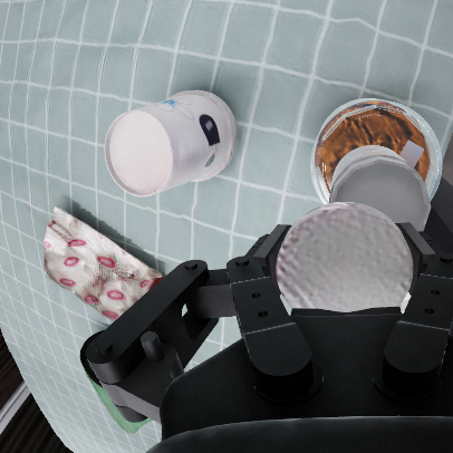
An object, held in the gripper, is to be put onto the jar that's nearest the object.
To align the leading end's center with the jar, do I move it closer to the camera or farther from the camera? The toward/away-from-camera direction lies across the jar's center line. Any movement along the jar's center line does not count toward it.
Closer
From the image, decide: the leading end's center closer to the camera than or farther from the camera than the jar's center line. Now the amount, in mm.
Farther, 11.5 mm
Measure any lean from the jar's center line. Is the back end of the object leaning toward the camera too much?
Yes
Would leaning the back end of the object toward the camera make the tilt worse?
Yes
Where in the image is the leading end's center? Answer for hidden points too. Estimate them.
(344, 264)
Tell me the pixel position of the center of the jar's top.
(381, 210)
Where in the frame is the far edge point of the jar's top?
(388, 254)
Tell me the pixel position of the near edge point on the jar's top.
(372, 160)
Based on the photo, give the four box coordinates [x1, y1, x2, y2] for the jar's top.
[330, 160, 430, 254]
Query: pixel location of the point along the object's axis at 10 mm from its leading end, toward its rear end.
(344, 275)
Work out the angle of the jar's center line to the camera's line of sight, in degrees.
22°
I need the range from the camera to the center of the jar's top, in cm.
15.5 cm
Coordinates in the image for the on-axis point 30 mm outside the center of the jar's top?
(391, 237)
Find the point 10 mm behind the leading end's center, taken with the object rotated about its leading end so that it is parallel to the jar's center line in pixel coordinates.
(345, 276)
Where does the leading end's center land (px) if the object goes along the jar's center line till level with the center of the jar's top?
(343, 239)
